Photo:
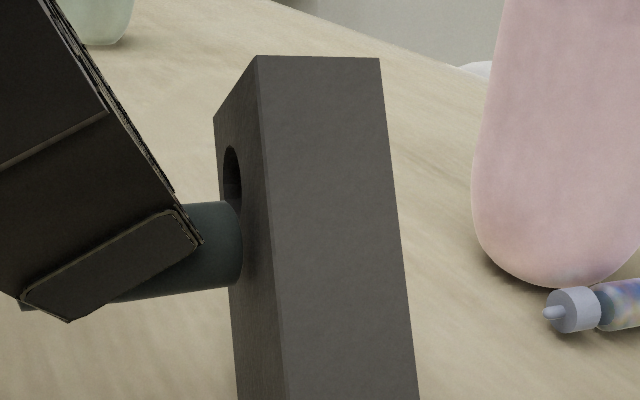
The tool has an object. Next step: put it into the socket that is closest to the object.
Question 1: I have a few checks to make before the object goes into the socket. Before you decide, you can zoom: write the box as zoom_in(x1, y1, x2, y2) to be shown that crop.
zoom_in(110, 50, 460, 400)
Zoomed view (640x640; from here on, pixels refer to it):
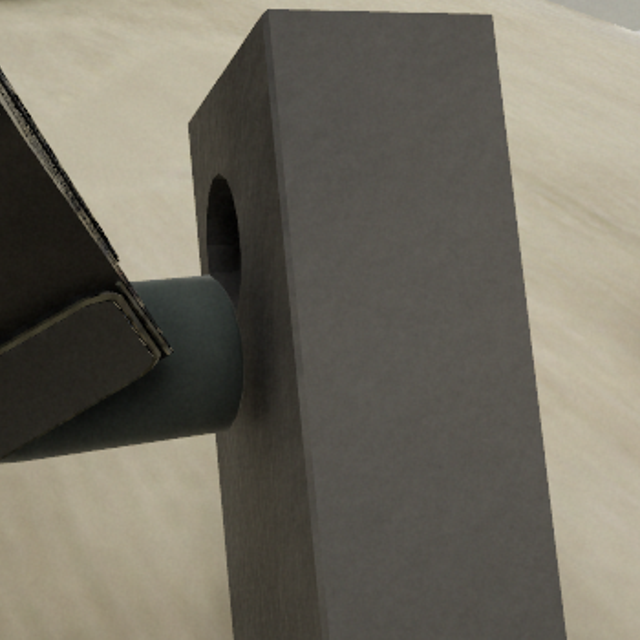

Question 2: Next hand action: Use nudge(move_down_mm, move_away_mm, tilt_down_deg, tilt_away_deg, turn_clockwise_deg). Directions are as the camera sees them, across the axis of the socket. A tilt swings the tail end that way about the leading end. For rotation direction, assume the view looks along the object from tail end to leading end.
nudge(-12.7, 12.0, -1, 6, 0)
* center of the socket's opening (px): (222, 248)
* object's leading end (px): (221, 352)
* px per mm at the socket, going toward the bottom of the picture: 7.8
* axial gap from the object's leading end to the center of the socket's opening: 3.6 mm
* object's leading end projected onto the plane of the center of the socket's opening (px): (251, 350)
